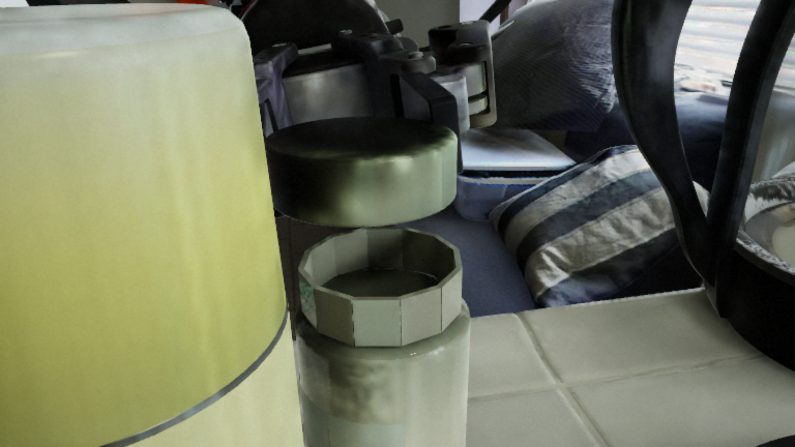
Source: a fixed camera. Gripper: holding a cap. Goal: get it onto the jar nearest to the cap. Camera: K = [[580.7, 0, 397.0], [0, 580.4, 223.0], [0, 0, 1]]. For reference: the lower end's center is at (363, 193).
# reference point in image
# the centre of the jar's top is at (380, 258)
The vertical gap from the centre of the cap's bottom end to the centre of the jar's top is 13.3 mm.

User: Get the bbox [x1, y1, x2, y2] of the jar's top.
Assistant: [299, 226, 462, 300]

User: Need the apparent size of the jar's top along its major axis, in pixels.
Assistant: 163 px

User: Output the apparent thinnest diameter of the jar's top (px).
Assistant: 74 px

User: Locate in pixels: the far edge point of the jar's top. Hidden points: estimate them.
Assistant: (377, 226)

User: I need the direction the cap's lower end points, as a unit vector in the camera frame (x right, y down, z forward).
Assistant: [0.02, 0.93, 0.38]

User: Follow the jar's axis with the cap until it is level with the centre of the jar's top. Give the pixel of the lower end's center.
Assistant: (365, 243)

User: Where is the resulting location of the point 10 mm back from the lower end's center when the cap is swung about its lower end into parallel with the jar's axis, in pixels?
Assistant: (361, 153)

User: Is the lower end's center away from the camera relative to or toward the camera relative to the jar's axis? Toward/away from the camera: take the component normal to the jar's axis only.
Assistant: Away

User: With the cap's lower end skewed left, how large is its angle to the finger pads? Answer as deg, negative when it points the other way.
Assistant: 8

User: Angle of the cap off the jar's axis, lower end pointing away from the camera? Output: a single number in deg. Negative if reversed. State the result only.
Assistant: -1

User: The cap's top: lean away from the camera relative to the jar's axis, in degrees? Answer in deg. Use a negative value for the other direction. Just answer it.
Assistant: 1

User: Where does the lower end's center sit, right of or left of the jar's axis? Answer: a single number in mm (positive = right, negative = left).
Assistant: -3.3
